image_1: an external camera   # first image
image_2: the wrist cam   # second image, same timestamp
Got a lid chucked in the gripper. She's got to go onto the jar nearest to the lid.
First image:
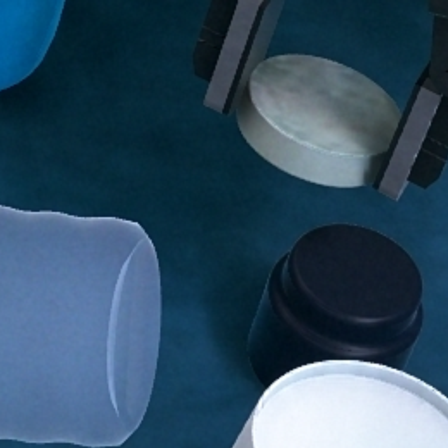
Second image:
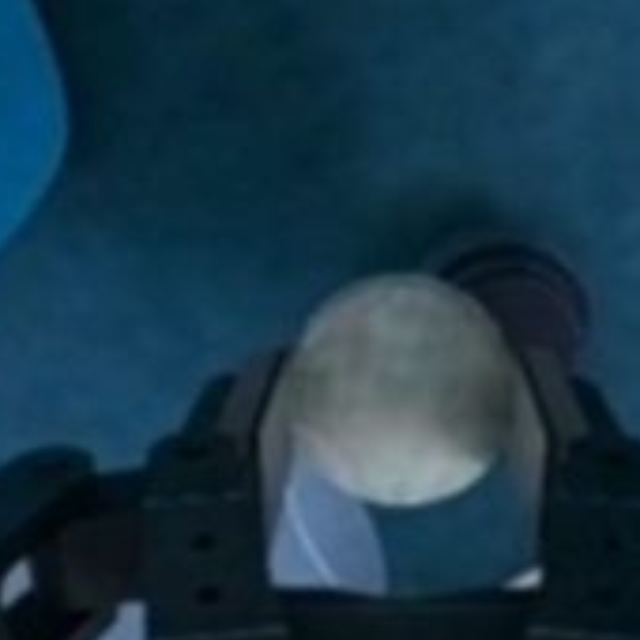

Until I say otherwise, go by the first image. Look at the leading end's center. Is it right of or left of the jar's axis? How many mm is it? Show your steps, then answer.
Leading end at (313, 136), jar at (357, 270)
Gap along the axis ≈ 29.3 mm
Pushed straight on, it lands at (283, 220)
Its miss has a component of 87.1 px left
Scale that way ≈ 4.03 px/mm
Offset = 87.1 / 4.03 = 21.6 mm
So: 21.6 mm left

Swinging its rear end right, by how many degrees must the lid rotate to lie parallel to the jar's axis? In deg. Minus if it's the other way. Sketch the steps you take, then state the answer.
Leading end at (313, 136)
10 mm back along its center line: (326, 104)
If it were straight, that would be at (324, 107)
The difference has a component of 1.3 px right
At about 4.14 px/mm, that's 1.3 / 4.14 = 0.3 mm
Its rear end leans asin(0.3 / 10) = 2° that way, so its leading end points left
So: -2

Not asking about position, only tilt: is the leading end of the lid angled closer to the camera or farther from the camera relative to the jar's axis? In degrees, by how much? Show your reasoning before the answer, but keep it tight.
If it were straight, the lid would be seen about 49° from end-on
It's seen about 57° from end-on
Its rear end leans 57 - 49 = 8° farther from the camera, so its leading end points closer to the camera
So: 8 degrees closer

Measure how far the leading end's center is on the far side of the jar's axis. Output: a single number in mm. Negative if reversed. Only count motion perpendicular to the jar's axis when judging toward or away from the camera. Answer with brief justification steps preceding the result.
The first image: leading end at (313, 136), jar at (357, 270)
The second image: leading end at (401, 382), jar at (508, 347)
Let g be the gap along the axis, d the offset away from the first image's camera, and s the offset to the right in the first image
s ≈ -21.6 mm
In the first image it looks 26.6 mm out along the axis: 0.73 g + 0.68 d + 0.01 s = 26.6
In the second image it looks 1.3 mm out along the axis: 0.39 g - 0.91 d + 0.14 s = 1.3
Solving: g = 29.4 mm, d = 7.9 mm
So: 7.9
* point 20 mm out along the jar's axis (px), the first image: (379, 214)
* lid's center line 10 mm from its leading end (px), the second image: (401, 398)
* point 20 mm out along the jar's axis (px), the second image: (518, 385)
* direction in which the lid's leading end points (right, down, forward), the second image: [-0.03, -0.15, 0.99]
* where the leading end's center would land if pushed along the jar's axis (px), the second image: (403, 325)
